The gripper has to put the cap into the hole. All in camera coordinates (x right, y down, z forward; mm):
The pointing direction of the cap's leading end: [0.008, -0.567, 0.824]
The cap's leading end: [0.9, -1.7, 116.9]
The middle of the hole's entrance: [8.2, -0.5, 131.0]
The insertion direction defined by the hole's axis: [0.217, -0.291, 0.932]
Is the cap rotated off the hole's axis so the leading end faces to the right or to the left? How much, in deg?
Left, 12°
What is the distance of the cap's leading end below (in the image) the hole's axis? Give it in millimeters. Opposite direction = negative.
-5
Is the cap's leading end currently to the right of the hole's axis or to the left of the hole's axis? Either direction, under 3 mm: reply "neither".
Left
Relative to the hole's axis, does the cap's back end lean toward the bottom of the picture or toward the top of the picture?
Down
